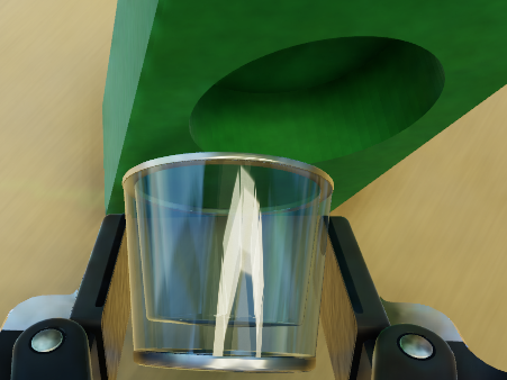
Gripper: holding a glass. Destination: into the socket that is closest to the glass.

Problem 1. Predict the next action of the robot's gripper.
Swing the glass's tail end 8.5° right and 4.1° toward the camera, pivoting on its leading end. Shift the glass 22 mm right and 13 mm toward the camera. Then push it straight in.
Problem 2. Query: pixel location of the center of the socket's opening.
(312, 115)
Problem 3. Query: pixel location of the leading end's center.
(226, 186)
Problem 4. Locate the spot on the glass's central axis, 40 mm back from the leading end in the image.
(223, 364)
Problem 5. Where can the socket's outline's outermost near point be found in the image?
(314, 41)
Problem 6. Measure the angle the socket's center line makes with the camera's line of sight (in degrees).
62.8°
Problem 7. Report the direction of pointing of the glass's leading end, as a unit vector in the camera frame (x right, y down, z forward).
[0.03, -0.95, 0.30]
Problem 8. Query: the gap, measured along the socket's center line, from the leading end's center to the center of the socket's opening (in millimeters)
8 mm
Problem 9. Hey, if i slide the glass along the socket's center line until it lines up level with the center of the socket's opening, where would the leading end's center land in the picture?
(222, 155)
